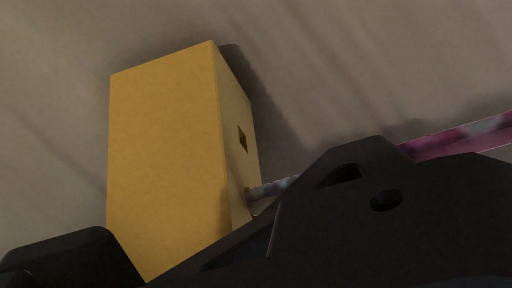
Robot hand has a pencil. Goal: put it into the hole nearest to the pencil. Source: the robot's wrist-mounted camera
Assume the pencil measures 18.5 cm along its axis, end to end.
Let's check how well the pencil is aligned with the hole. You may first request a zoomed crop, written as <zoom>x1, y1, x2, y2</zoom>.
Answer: <zoom>190, 170, 290, 270</zoom>
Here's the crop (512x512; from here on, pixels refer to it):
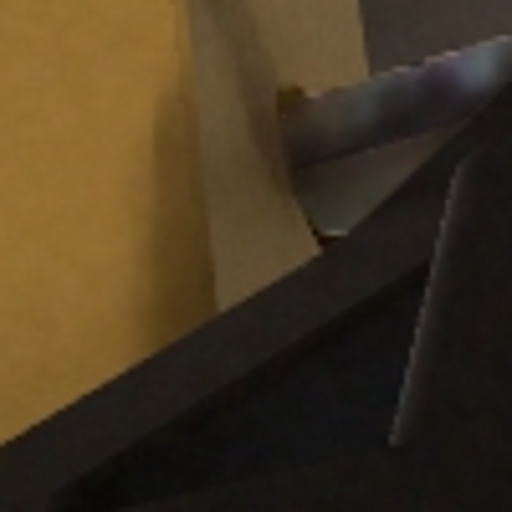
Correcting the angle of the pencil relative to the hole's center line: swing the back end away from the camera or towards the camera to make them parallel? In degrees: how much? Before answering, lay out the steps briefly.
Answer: If it were straight, the pencil would be seen about 75° from end-on
It's seen about 69° from end-on
Its back end leans 75 - 69 = 6° towards the camera, so its leading end points away from the camera
Answer: Away, 6 deg
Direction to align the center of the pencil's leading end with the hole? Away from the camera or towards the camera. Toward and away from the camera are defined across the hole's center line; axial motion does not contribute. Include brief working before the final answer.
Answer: Leading end at [307, 169], hole at [311, 168]
Gap along the axis ≈ 1.0 mm
Pushed straight in, it lands at [289, 174]
Its miss has a component of 23.8 px towards the camera
Scale that way ≈ 5.02 px/mm
Offset = 23.8 / 5.02 = 4.7 mm
Answer: Away
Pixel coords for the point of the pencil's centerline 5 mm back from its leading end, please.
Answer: [398, 143]
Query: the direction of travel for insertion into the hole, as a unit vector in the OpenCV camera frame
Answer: [-0.93, 0.29, 0.22]
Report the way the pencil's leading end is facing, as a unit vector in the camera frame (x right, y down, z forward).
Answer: [-0.90, 0.29, 0.32]
